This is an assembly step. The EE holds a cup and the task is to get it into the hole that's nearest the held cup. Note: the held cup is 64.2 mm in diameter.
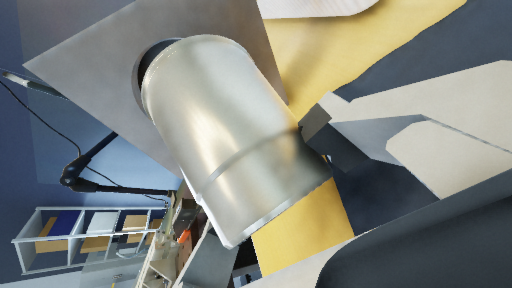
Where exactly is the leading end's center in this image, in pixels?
(209, 97)

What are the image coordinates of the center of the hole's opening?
(190, 94)

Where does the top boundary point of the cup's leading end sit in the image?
(208, 33)

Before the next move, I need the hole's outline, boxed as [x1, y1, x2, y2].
[131, 37, 234, 135]

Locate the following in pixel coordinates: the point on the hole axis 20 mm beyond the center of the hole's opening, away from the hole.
(192, 101)

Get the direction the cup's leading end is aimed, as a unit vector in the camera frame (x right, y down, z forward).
[-0.53, -0.74, 0.42]

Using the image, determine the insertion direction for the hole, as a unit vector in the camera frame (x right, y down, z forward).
[-0.42, -0.49, 0.77]

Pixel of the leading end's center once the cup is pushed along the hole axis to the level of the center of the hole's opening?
(201, 86)

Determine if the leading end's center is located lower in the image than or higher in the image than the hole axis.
Higher

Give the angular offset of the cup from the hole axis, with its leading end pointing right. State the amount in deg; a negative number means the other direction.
-10

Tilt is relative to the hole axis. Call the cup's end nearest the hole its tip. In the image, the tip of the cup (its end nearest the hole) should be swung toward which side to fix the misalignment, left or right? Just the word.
right

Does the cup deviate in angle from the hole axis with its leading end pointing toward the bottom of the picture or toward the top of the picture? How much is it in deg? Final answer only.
24° up
